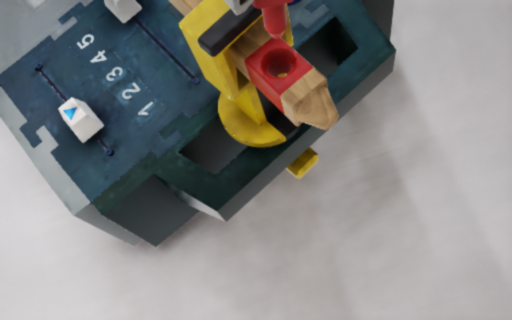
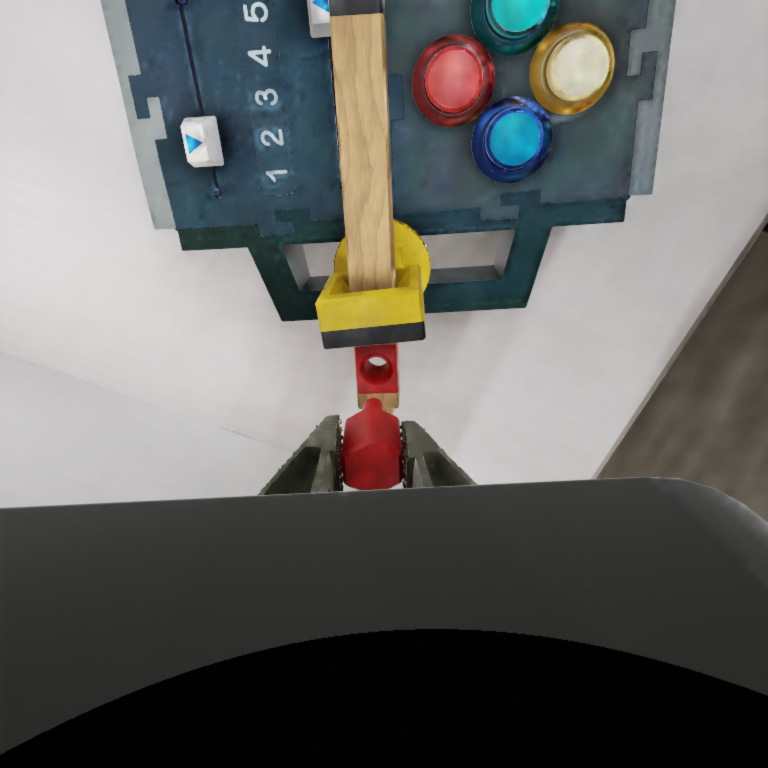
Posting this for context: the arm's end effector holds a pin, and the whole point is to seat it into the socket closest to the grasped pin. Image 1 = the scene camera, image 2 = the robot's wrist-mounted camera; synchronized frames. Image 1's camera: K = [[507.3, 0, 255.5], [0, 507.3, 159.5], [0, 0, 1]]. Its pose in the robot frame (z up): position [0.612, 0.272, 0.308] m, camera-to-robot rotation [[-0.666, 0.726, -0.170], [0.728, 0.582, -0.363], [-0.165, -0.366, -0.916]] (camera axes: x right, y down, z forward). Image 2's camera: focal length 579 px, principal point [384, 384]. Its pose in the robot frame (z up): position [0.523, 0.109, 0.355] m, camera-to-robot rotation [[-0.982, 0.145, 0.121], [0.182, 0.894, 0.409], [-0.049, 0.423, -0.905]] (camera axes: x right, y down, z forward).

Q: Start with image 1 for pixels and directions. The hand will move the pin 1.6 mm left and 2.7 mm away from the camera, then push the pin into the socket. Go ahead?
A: No. Tilt the pin's back end 2.8° left and 2.2° towards the camera, pivoting on its leading end. Then make that move, and push it straight in.
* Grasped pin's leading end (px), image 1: [277, 35]
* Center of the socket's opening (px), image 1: [278, 63]
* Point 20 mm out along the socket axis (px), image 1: [270, 29]
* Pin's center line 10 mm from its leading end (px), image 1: [274, 13]
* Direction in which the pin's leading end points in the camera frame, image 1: [0.12, 0.41, 0.90]
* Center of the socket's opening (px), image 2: [376, 369]
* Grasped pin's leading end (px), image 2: [373, 400]
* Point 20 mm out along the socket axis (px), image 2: [372, 392]
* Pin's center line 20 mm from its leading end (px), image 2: [372, 428]
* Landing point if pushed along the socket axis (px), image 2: [376, 377]
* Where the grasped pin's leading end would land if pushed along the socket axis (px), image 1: [284, 68]
